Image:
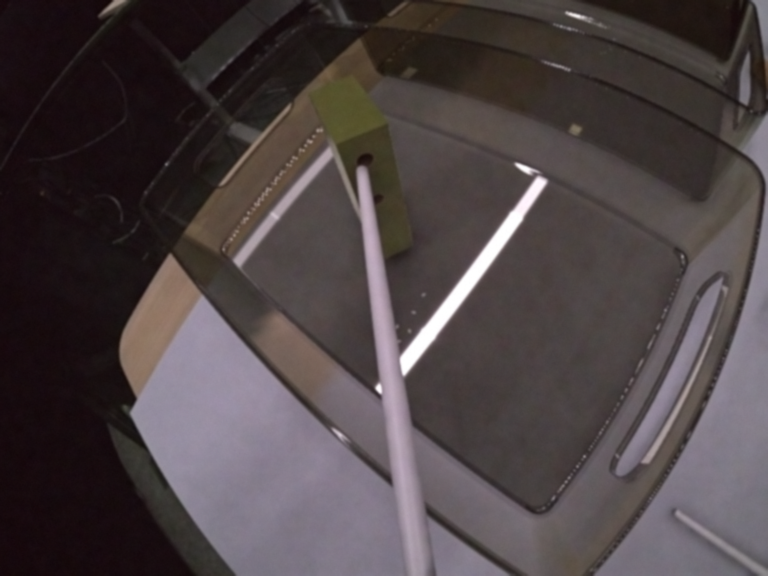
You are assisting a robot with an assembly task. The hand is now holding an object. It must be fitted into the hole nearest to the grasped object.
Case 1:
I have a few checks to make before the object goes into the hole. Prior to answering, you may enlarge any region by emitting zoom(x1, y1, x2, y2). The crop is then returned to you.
zoom(320, 130, 420, 230)
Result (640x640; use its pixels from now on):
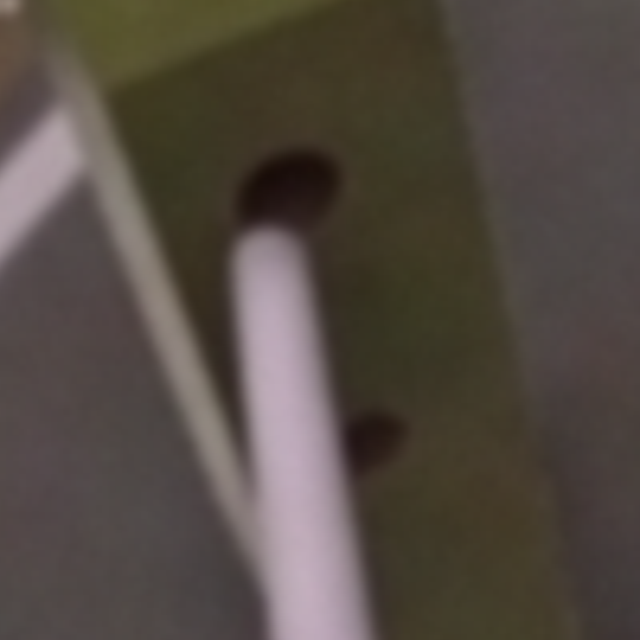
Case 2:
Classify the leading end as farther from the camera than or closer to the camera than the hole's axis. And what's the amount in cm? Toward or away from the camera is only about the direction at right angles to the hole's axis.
farther, 0.2 cm
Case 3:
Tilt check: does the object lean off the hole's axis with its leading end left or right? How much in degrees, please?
right, 12°
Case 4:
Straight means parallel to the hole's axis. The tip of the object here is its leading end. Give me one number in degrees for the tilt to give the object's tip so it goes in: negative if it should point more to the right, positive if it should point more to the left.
+12°
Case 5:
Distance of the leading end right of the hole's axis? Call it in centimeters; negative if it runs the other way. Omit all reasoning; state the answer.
-0.3
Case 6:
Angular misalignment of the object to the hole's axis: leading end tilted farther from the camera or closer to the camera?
farther
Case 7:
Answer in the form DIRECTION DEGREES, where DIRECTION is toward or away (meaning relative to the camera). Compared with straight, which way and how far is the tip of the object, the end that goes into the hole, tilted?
away 10
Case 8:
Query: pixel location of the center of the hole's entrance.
[288, 194]
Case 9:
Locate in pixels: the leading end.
[267, 249]
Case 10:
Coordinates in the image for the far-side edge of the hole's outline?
[307, 229]
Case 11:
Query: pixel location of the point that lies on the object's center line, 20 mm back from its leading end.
[300, 486]
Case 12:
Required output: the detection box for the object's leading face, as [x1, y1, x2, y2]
[230, 219, 304, 278]
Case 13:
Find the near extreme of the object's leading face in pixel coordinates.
[253, 222]
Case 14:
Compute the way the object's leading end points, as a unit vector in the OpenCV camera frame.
[-0.13, -0.83, 0.55]
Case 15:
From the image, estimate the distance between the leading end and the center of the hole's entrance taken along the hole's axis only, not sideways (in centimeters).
0.1 cm
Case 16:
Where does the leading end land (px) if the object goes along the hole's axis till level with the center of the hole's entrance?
[258, 233]
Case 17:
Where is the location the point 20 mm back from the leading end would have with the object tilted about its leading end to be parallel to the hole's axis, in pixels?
[400, 492]
